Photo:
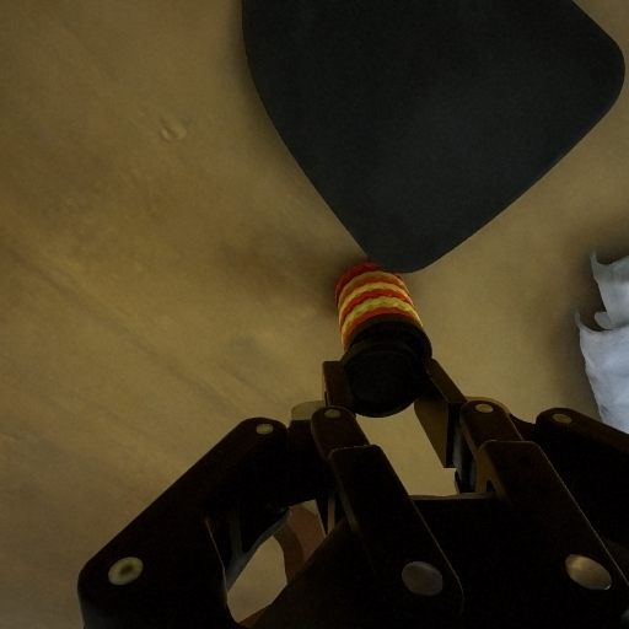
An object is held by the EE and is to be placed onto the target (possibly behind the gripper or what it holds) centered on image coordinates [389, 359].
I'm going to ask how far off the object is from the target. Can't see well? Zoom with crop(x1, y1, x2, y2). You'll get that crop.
crop(270, 250, 490, 470)
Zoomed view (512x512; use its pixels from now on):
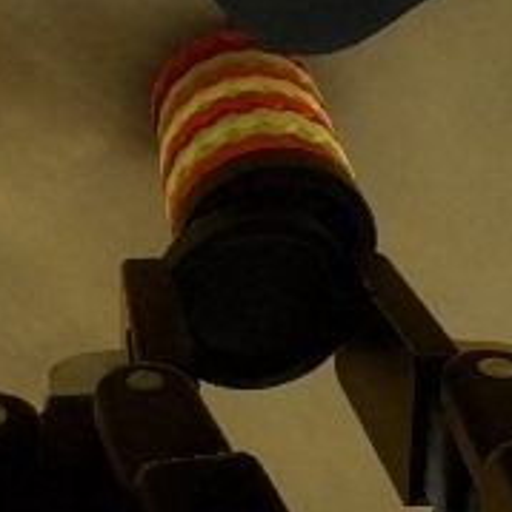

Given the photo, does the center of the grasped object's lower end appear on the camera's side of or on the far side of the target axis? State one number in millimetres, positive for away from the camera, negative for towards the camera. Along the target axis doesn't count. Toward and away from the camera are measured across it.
+3.3

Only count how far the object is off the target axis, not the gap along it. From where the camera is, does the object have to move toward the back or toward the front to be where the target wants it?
front

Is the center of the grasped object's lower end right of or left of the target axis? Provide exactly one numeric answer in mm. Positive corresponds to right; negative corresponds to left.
-5.6

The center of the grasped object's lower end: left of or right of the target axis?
left

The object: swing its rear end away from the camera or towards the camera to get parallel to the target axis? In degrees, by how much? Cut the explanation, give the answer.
away, 3.4 deg

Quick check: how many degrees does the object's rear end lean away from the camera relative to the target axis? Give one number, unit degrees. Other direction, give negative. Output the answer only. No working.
-3.4

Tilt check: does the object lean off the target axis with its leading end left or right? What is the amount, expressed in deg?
left, 2.1 deg

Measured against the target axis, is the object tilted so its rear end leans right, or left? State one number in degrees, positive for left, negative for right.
-2.1
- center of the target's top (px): (277, 253)
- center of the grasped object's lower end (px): (250, 287)
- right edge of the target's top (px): (377, 226)
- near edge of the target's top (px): (253, 170)
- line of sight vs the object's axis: 34.1 deg
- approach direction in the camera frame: [-0.04, -0.48, 0.87]
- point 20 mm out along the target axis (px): (303, 333)
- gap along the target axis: 2.2 mm
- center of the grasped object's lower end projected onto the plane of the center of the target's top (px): (247, 279)
